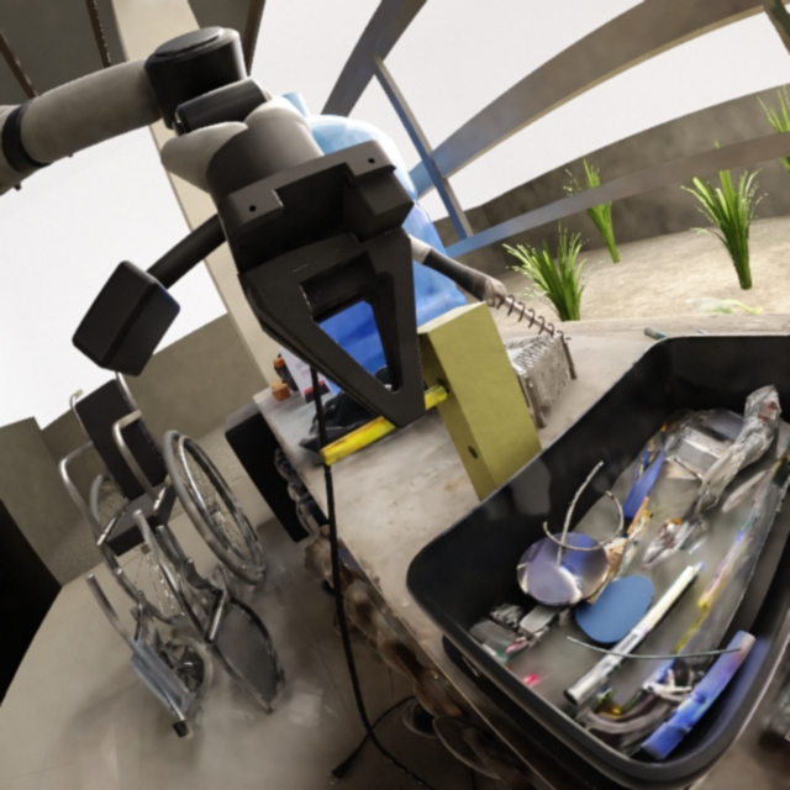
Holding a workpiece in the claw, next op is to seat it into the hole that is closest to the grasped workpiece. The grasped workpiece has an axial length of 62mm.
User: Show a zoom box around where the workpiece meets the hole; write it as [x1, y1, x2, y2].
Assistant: [390, 320, 520, 450]
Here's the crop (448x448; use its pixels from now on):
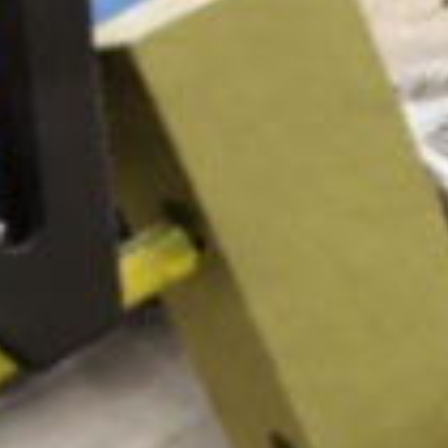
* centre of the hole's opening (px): [184, 225]
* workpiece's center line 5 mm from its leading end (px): [151, 260]
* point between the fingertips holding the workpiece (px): [69, 349]
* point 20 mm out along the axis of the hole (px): [59, 299]
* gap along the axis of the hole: 2.0 mm
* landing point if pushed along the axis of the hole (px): [194, 235]
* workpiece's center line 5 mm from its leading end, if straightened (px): [152, 261]

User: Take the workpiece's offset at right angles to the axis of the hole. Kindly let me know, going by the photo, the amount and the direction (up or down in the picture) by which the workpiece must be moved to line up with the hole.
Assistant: Up, 1.8 mm

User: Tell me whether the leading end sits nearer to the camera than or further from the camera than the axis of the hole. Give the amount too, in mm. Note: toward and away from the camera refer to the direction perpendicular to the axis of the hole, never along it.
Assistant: nearer, 1.4 mm
